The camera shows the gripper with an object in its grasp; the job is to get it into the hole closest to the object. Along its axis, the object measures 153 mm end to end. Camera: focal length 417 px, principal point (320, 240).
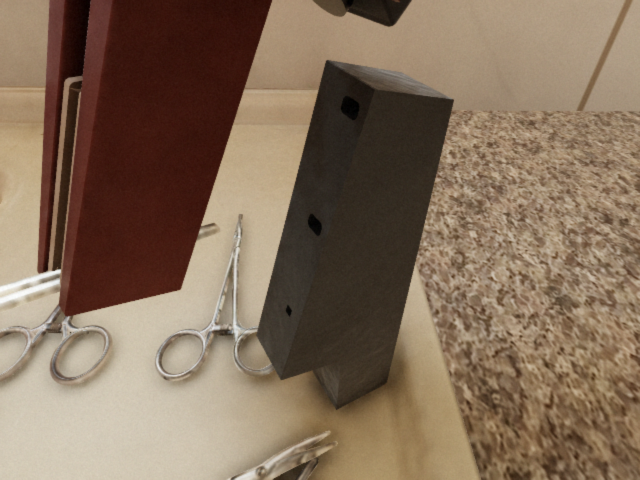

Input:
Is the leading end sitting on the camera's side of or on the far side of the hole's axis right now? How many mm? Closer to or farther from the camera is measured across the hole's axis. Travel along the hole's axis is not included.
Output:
1 mm to the camera's side
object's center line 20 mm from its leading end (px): (136, 254)
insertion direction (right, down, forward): [0.83, -0.10, 0.55]
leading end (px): (217, 227)
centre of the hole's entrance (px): (314, 224)
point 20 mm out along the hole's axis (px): (249, 231)

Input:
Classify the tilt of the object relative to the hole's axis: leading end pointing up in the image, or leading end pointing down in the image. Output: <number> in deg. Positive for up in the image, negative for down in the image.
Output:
12

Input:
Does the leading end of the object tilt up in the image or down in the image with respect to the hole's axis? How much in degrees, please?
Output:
12 degrees up

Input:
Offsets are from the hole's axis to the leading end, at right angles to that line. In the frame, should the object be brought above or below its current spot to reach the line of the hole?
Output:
Below

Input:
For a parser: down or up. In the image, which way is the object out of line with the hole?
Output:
up
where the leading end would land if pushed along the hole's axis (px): (316, 218)

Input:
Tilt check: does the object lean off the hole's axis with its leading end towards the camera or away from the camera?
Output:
away

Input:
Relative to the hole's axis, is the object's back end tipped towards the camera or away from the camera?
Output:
towards
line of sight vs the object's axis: 62 degrees
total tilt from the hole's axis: 15 degrees
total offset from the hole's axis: 2 mm
